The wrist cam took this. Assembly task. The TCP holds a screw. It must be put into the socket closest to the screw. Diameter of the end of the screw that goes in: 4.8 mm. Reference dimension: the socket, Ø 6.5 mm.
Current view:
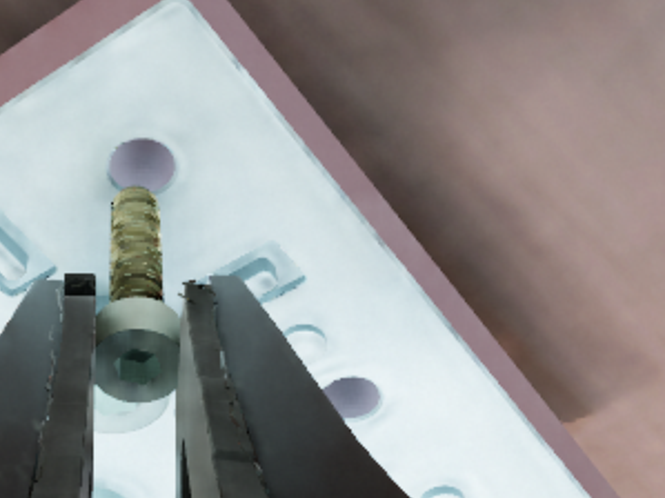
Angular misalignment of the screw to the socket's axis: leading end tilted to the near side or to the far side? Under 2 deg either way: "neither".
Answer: far side
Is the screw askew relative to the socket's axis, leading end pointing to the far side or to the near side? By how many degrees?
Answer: 2 deg to the far side
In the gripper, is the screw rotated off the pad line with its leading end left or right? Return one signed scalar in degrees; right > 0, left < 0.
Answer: -1
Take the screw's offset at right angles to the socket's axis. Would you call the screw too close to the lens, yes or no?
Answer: No
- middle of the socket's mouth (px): (142, 167)
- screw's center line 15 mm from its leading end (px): (136, 294)
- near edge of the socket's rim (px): (142, 140)
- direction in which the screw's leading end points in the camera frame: [0.04, -0.51, 0.86]
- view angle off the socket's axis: 35 deg
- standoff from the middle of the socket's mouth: 0.8 mm
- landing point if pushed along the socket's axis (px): (134, 195)
